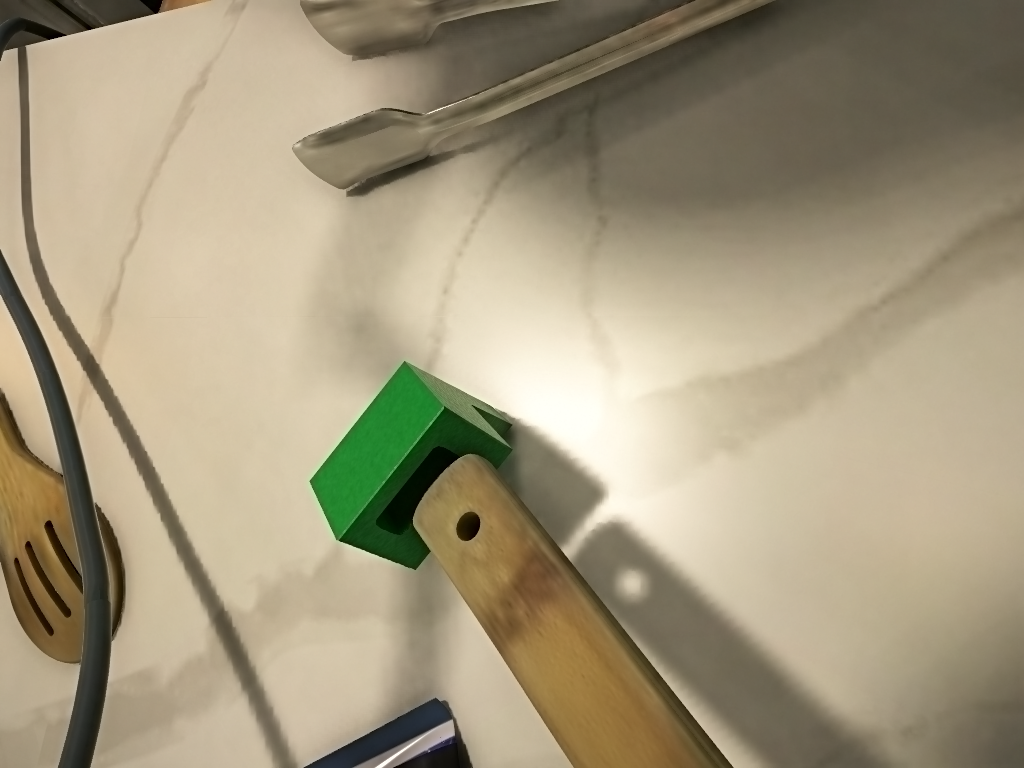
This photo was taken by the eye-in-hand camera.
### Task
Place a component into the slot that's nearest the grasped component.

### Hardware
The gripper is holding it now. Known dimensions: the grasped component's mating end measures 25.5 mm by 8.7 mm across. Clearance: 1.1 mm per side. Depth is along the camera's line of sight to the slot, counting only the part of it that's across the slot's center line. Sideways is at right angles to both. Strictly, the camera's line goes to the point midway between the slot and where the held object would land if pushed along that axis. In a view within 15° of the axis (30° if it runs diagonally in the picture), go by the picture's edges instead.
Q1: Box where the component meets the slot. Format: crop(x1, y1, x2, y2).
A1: crop(280, 270, 690, 680)
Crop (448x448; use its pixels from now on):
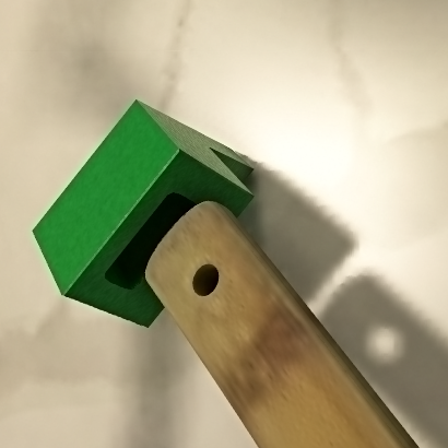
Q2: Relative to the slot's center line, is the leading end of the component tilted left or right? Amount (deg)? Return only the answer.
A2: 0.3° left
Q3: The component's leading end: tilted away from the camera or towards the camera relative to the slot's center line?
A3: towards
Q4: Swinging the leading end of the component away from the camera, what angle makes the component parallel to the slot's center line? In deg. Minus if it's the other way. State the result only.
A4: +6.0
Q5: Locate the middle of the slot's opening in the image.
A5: x=152, y=242
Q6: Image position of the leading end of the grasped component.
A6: x=178, y=233
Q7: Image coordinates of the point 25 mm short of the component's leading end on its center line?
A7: x=229, y=302
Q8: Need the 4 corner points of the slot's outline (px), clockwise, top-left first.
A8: x=171, y=189, x=202, y=206, x=133, y=292, x=100, y=278
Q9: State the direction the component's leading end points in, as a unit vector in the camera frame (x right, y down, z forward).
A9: [-0.52, -0.51, 0.69]
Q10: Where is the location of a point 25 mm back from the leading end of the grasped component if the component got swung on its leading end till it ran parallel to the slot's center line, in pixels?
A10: x=224, y=296
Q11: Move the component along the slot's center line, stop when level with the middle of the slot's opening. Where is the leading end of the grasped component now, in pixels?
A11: x=174, y=227
